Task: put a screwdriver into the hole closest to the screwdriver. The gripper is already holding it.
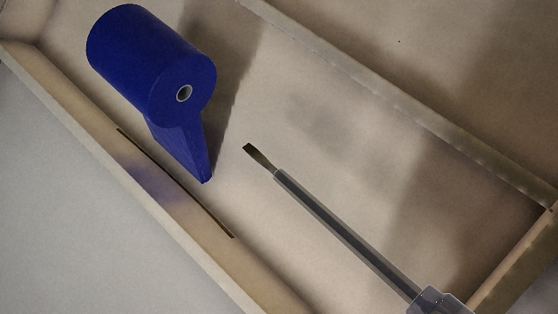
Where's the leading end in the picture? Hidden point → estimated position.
(245,145)

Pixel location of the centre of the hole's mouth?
(184,93)

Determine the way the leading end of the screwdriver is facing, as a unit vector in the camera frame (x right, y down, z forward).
[-0.69, -0.60, 0.42]

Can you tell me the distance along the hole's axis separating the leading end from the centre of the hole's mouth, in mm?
25.2

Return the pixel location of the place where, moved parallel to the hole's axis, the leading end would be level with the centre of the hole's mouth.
(194,101)

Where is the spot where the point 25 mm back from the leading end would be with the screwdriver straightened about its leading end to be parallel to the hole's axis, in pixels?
(304,194)

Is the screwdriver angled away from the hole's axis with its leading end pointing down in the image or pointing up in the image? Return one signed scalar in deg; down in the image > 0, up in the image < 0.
-1.3

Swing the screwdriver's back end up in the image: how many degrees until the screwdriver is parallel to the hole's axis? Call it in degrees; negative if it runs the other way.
1.3

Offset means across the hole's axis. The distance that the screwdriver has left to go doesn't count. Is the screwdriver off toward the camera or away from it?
away

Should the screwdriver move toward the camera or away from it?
toward

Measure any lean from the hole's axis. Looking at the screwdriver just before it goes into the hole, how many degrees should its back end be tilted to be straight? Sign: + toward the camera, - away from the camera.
-1.8°

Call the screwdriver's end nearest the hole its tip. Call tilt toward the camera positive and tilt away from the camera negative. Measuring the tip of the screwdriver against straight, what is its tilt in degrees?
-1.8°
